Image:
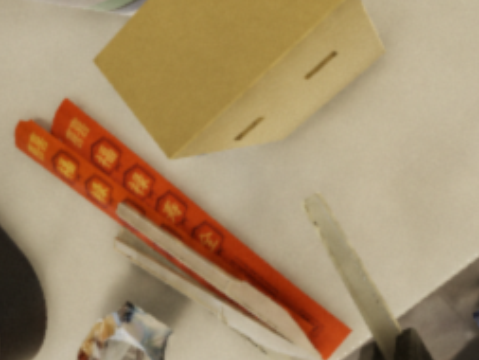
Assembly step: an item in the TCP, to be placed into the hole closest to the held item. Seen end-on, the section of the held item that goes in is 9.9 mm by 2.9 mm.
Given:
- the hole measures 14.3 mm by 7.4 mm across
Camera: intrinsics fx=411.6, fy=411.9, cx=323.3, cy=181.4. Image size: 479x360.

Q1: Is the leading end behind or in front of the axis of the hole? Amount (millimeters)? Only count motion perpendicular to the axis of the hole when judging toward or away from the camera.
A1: Hard to tell from this view: probably between 3.0 mm in front and 11.0 mm behind. I'd look again from closer, or from another side.
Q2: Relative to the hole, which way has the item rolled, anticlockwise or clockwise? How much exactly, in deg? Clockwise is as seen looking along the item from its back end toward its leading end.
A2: Unclear from this view: somewhere between 20° clockwise and 15° anticlockwise. A closer look or another angle would help.
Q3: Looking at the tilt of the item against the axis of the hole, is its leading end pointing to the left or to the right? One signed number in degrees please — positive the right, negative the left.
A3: +8
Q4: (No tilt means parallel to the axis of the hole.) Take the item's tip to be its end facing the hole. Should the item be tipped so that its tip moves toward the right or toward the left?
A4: Its tip should move toward the left.
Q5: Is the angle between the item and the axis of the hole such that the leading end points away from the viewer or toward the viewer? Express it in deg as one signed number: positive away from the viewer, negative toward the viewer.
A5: 0
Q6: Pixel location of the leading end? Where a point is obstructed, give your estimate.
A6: (309, 196)
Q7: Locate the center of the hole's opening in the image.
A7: (249, 128)
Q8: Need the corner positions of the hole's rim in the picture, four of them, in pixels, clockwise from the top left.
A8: (231, 141), (259, 116), (266, 116), (239, 140)
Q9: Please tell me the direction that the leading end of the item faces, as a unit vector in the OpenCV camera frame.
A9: [-0.50, -0.87, 0.01]
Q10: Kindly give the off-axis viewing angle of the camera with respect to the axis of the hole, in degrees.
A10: 77°
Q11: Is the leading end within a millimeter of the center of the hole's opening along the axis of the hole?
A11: No
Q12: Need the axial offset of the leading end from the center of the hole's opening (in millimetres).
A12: 34.1 mm
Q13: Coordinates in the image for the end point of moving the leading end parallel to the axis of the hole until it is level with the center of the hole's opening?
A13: (255, 127)
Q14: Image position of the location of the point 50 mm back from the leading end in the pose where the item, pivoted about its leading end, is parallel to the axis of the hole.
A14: (388, 299)
